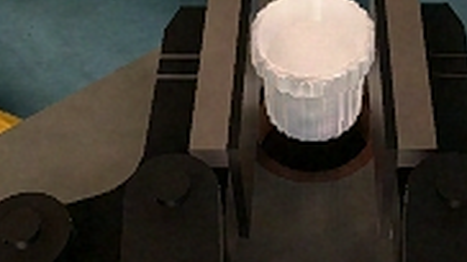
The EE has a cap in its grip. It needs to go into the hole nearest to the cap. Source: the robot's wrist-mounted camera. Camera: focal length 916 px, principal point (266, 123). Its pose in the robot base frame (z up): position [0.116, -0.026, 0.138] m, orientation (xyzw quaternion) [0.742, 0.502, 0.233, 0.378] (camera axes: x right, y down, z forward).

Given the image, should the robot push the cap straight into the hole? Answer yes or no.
No. Shift the cap 5 mm farther from the camera. Then guide it straight in.
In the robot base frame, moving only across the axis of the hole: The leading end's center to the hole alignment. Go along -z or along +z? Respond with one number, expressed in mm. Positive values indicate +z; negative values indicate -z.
-5
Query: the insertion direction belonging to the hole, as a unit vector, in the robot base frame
[0.94, -0.34, 0.00]
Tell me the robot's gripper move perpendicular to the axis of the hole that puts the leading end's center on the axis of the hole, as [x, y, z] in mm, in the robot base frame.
[-0.1, -0.2, -4.9]
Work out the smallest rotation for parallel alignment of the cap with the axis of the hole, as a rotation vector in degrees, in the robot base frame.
[0, 0, 0]
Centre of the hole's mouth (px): (312, 123)
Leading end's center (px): (313, 105)
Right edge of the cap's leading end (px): (361, 104)
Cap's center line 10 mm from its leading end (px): (312, 65)
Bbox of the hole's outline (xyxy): [254, 78, 372, 172]
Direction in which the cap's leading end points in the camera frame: [0.05, 0.61, 0.79]
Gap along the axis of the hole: 11 mm
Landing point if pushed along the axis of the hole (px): (314, 145)
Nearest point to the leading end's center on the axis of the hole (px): (312, 82)
